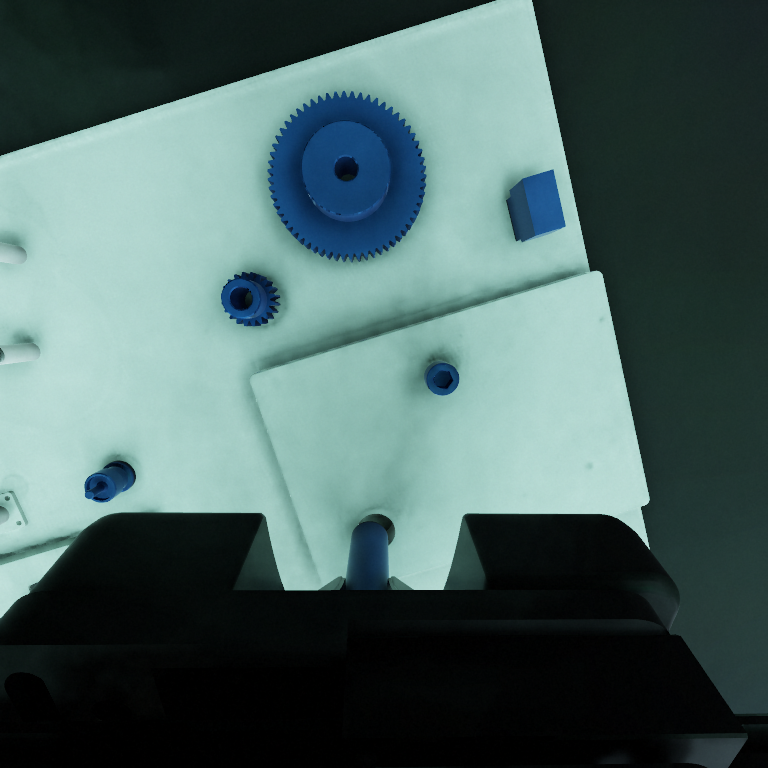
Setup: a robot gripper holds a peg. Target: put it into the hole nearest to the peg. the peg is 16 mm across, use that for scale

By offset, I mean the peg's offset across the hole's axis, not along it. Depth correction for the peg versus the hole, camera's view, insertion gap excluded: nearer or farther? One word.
nearer

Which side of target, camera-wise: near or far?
Far.

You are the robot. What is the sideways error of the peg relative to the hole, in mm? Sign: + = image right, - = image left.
-2.7 mm
